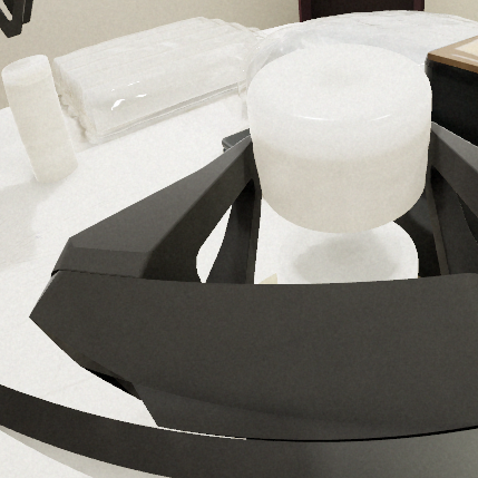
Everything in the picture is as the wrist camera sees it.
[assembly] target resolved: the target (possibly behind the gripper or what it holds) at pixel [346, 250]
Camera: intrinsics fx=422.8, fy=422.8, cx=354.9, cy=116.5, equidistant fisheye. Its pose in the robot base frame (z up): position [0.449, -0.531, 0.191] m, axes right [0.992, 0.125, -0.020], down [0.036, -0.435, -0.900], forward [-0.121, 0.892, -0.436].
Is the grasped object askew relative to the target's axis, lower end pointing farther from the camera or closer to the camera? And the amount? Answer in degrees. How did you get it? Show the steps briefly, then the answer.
If it were straight, the grasped object would be seen about 57° from end-on
It's seen about 50° from end-on
Its tail end leans 57 - 50 = 7° closer to the camera, so its lower end points farther from the camera
Answer: farther, 7 deg
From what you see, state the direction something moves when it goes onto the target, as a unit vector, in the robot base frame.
[0.00, 0.00, -1.00]
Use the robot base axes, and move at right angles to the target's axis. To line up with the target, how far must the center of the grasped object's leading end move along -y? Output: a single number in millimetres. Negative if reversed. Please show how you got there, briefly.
Move right ≈ 0.1 mm, along [0.98, 0.17, 0.00]
Move farther from the camera ≈ -2.6 mm, along [-0.17, 0.98, 0.00]
y: 0.1 × 0.17 + -2.6 × 0.98 = -2.5 mm
Answer: 2.5
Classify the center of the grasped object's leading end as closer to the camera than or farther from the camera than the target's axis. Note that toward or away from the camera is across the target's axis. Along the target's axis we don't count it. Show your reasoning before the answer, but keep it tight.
Lower end at [342, 171], target at [346, 250]
Gap along the axis ≈ 32.6 mm
Pushed straight on, it lands at [346, 245]
Its miss has a component of 4.8 px farther from the camera
Scale that way ≈ 1.86 px/mm
Offset = 4.8 / 1.86 = 2.6 mm
Answer: farther
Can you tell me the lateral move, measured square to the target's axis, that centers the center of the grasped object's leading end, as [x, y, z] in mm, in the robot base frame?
[0.5, -2.5, 0.0]
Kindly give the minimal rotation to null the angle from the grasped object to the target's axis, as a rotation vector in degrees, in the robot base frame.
[-6, -1, 0]
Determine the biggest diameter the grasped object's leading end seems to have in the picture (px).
165 px
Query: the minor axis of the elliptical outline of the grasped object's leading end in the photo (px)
107 px
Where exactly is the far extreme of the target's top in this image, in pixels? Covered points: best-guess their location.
[344, 208]
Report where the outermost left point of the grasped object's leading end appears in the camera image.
[261, 174]
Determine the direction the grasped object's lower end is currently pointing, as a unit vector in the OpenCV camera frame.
[0.02, 0.84, 0.54]
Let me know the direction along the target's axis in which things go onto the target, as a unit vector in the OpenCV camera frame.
[0.02, 0.90, 0.44]
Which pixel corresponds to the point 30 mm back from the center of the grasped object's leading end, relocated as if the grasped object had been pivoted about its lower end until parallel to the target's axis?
[339, 85]
